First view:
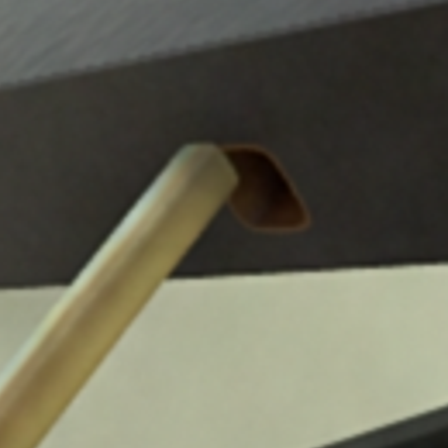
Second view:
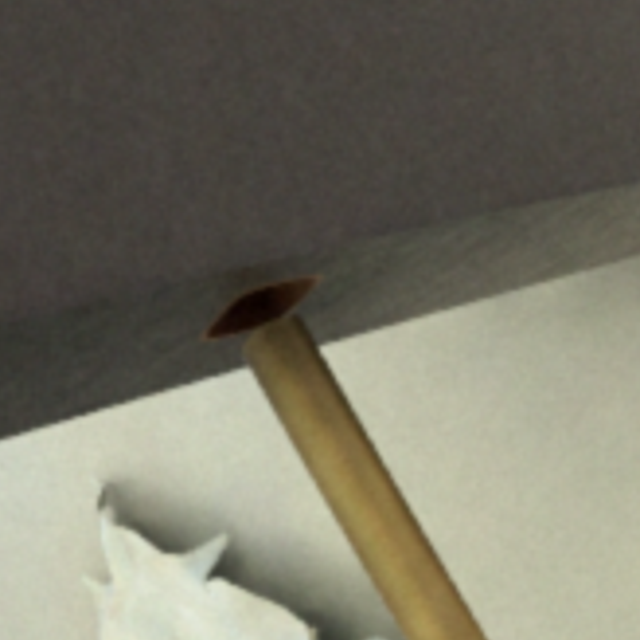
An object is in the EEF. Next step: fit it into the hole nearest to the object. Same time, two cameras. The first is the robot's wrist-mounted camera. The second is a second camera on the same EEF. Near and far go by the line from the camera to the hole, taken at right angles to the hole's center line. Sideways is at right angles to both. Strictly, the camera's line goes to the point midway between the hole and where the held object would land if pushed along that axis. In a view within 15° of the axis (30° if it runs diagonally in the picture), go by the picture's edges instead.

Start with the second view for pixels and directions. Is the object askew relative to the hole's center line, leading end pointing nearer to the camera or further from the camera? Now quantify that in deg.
further, 1 degree

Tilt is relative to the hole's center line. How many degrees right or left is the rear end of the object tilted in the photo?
4° right.

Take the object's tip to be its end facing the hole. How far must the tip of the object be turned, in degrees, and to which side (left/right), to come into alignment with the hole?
4 degrees, right

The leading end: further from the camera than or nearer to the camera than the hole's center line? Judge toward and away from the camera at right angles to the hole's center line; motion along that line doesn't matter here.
further
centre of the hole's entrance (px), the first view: (256, 189)
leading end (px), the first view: (211, 163)
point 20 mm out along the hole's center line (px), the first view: (108, 376)
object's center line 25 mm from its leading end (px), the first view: (16, 412)
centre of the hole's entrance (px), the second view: (260, 308)
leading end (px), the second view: (269, 331)
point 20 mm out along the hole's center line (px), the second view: (386, 566)
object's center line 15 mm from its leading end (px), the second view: (370, 509)
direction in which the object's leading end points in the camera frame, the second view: [-0.52, -0.84, 0.15]
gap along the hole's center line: 0.07 cm
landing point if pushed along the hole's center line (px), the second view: (265, 322)
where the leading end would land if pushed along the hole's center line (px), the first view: (216, 157)
